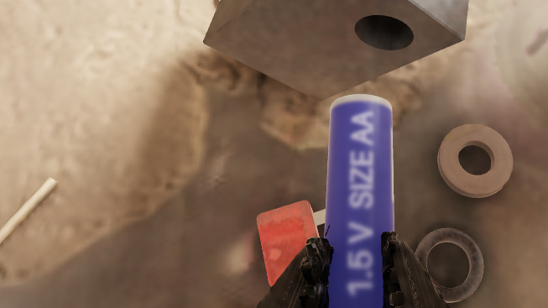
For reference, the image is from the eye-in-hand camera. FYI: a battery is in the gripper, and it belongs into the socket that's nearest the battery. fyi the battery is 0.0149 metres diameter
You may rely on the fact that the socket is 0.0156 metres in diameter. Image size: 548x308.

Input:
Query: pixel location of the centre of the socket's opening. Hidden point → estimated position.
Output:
(384, 33)
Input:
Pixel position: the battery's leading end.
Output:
(361, 101)
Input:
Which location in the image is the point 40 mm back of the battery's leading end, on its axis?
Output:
(358, 276)
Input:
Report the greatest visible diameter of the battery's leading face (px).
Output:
56 px
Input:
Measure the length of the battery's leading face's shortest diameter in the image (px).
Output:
24 px
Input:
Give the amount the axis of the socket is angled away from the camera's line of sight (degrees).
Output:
56 degrees
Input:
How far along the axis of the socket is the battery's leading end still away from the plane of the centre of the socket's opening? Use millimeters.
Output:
19.5 mm
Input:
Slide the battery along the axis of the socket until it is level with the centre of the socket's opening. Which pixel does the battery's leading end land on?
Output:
(375, 36)
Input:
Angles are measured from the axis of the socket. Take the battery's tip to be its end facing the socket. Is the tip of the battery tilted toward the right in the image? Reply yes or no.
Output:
no
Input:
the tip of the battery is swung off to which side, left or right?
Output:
left
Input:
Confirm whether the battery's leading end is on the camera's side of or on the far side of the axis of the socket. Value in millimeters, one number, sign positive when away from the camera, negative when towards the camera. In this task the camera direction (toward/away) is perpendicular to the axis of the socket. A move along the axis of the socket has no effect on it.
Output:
+2.1
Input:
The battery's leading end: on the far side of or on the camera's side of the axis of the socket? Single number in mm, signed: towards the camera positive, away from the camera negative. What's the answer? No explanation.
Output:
-2.1
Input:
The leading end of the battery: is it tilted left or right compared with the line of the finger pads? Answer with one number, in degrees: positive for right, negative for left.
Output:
0
